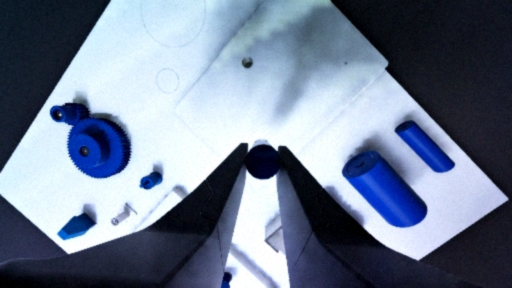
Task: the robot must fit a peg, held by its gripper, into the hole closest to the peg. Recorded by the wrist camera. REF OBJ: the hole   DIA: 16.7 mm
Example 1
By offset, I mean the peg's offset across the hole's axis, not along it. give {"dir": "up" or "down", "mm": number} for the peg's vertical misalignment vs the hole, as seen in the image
{"dir": "up", "mm": 3}
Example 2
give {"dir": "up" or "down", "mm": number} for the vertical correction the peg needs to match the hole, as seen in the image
{"dir": "down", "mm": 3}
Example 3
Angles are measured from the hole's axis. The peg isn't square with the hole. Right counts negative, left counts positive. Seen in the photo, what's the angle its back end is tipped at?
-4°
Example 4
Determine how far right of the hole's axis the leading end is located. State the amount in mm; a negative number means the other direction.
1
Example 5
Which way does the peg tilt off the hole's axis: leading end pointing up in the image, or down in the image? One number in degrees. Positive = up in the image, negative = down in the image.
-6
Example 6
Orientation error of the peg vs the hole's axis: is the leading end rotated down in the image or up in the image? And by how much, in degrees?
6° down
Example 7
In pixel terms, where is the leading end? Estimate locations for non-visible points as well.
(261, 151)
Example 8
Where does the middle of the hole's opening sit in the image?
(261, 148)
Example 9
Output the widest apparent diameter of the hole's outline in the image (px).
19
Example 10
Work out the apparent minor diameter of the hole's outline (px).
18
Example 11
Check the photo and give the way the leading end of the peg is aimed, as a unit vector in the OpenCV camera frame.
[0.02, -0.05, 1.00]
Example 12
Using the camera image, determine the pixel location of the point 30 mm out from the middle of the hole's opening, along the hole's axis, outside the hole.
(259, 155)
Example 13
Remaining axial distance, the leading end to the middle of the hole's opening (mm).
Hard to tell from nearly end-on: roughly 24 to 40 mm. A look from the side would settle it.
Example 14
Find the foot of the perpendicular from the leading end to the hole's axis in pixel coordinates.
(259, 154)
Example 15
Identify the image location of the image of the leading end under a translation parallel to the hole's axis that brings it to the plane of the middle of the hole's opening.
(263, 145)
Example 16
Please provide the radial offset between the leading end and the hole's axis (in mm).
3
